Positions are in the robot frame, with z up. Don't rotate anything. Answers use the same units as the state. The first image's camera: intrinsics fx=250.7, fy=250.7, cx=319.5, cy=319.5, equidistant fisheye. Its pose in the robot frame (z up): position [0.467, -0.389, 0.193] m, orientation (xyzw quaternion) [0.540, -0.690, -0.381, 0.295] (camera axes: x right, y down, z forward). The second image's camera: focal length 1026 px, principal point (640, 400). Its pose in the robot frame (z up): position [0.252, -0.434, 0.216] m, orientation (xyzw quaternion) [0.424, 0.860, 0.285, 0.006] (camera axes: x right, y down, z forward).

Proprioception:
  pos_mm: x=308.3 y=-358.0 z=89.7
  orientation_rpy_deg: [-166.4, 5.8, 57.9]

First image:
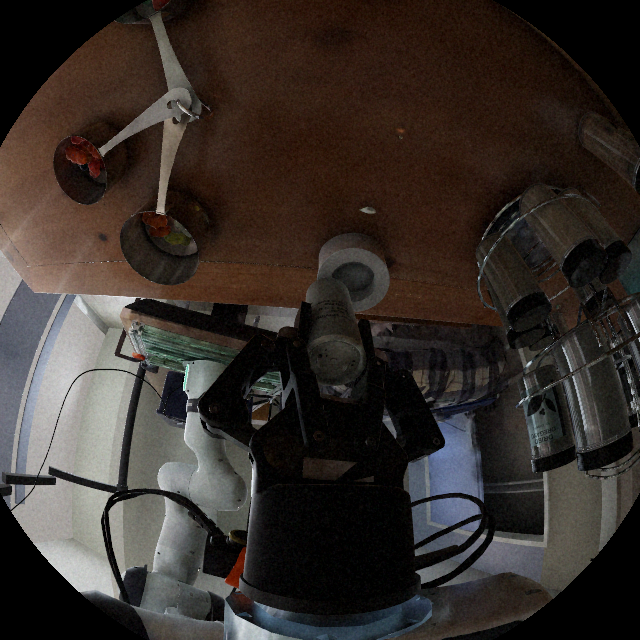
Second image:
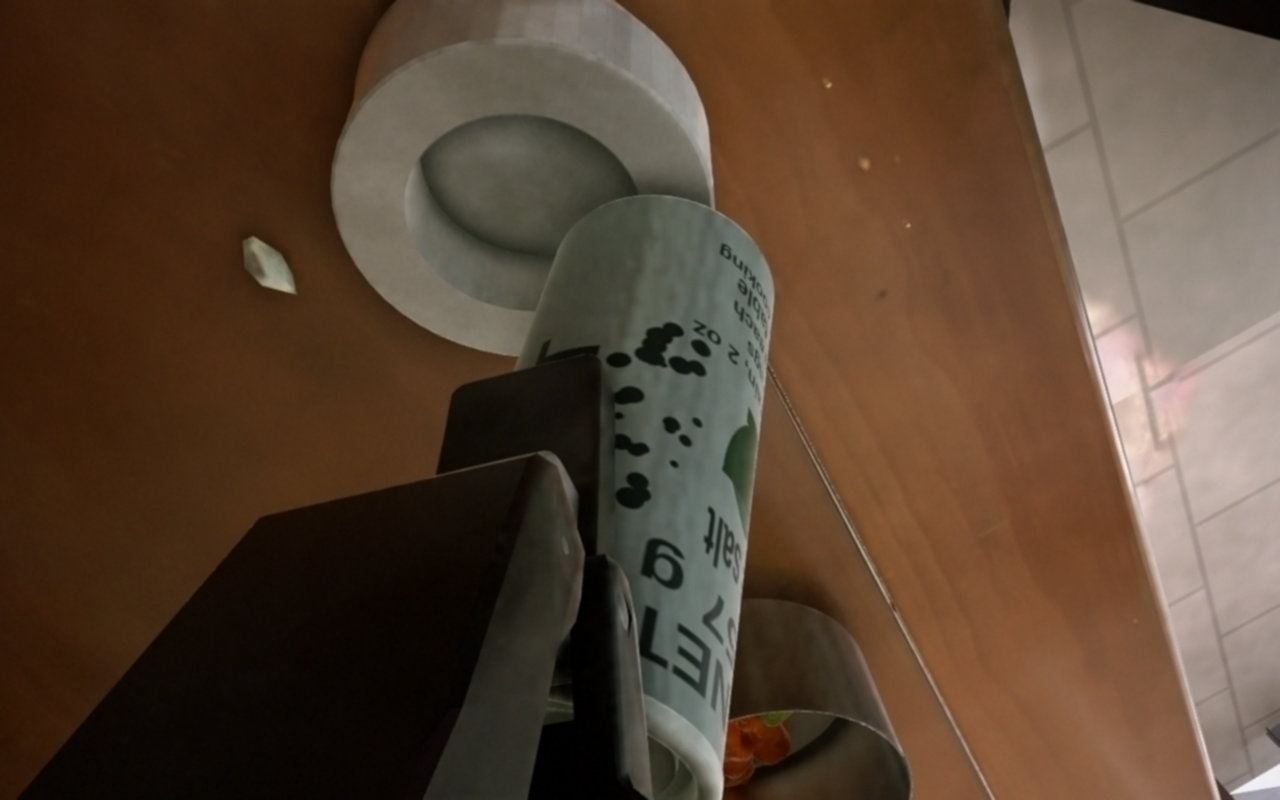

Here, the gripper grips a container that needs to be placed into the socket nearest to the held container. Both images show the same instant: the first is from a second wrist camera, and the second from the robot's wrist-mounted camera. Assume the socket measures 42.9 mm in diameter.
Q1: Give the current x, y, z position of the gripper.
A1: x=308.3 y=-358.0 z=89.7
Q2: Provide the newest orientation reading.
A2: [-166.4, 5.8, 57.9]
